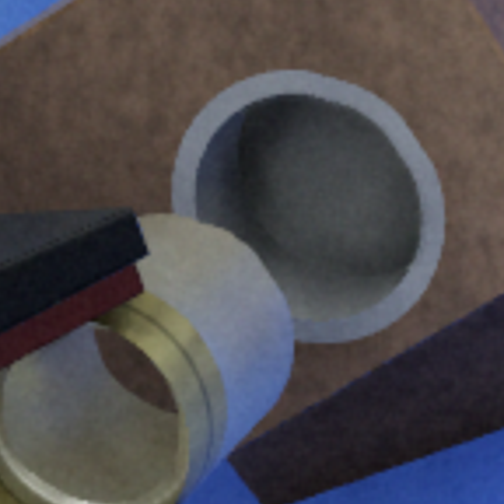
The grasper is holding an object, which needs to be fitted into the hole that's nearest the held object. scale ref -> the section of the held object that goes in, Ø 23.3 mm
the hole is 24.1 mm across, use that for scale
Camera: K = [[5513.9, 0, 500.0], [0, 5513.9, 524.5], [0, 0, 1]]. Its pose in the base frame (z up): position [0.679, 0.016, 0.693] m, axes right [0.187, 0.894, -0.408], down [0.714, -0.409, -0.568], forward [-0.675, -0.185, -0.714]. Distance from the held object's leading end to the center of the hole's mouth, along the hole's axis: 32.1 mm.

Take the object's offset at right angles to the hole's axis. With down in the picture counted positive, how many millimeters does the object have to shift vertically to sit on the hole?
-1.9 mm

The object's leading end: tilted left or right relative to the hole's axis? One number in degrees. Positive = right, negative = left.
0

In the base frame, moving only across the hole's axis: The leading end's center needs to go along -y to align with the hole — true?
No

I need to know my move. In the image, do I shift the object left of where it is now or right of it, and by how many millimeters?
Right of it, 2.4 mm

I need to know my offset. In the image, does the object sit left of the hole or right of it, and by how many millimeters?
Left of it, 2.4 mm

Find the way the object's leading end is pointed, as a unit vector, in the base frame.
[-0.80, 0.23, -0.55]

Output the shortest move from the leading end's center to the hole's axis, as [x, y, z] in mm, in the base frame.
[0.3, 2.9, 0.8]

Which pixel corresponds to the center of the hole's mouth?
(307, 207)

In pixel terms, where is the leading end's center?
(180, 327)

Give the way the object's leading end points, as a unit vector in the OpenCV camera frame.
[0.28, -0.36, 0.89]

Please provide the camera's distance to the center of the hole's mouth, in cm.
55.8 cm

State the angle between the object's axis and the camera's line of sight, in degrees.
28

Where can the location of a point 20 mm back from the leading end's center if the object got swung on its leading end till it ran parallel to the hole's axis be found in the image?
(109, 399)

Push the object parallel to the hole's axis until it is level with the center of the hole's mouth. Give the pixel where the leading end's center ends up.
(285, 223)

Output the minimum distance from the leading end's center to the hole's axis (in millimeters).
3.0
